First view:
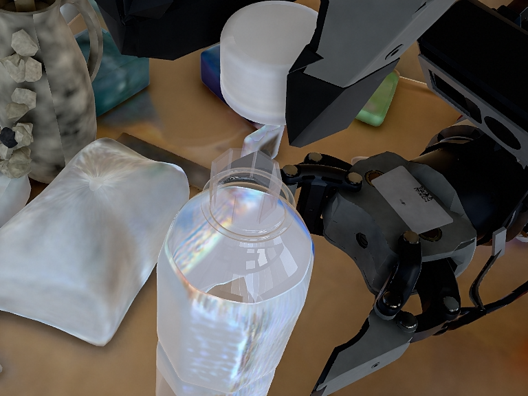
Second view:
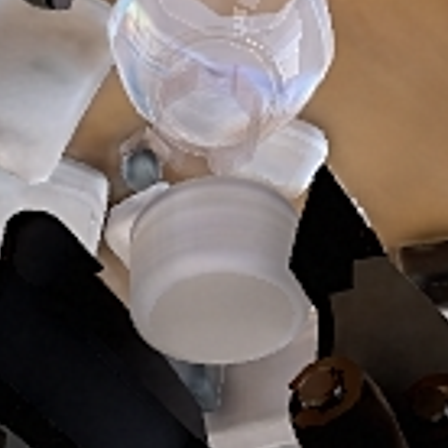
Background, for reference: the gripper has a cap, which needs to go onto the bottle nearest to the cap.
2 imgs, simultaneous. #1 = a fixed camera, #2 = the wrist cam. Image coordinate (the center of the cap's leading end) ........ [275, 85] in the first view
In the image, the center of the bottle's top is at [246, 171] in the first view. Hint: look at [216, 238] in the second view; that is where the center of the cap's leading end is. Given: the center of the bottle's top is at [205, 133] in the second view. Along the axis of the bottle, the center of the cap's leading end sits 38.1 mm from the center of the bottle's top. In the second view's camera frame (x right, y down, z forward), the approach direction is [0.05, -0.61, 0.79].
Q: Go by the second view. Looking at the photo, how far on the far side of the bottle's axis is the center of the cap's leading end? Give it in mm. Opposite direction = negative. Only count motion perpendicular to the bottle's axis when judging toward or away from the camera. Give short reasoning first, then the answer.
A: The second view: leading end at [216, 238], bottle at [205, 133]
The first view: leading end at [275, 85], bottle at [246, 171]
Let g be the gap along the axis, d the offset away from the second view's camera, and s the offset to the right in the second view
s ≈ 4.0 mm
In the second view it looks 17.6 mm out along the axis: 0.52 g + 0.85 d - 0.02 s = 17.6
In the first view it looks 24.6 mm out along the axis: 0.7 g - 0.22 d - 0.68 s = 24.6
Solving: g = 38.2 mm, d = -2.6 mm
Answer: -2.6
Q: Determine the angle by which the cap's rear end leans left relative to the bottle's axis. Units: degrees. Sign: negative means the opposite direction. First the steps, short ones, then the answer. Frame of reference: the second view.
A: Leading end at [216, 238]
10 mm back along its center line: [219, 283]
If it were straight, that would be at [213, 277]
The difference has a component of 6.5 px right
At about 6.15 px/mm, that's 6.5 / 6.15 = 1.1 mm
Its rear end leans asin(1.1 / 10) = 6° that way, so its leading end points left
Answer: -6
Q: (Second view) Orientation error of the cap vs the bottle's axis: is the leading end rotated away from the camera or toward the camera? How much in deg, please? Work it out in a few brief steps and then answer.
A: Leading end at [216, 238]
10 mm back along its center line: [219, 283]
If it were straight, that would be at [213, 277]
The difference has a component of 6.0 px away from the camera
At about 4.53 px/mm, that's 6.0 / 4.53 = 1.3 mm
Its rear end leans asin(1.3 / 10) = 7° that way, so its leading end points toward the camera
Answer: 7 deg toward
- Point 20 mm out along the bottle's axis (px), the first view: [254, 126]
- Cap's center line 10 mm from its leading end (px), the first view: [277, 56]
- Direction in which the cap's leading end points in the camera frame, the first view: [-0.04, 0.56, 0.83]
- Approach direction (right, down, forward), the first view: [-0.14, 0.66, 0.74]
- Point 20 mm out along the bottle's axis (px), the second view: [199, 187]
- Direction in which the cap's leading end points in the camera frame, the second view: [-0.05, -0.71, 0.70]
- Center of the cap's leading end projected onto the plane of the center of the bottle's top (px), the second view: [225, 125]
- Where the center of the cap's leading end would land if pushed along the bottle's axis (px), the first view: [256, 180]
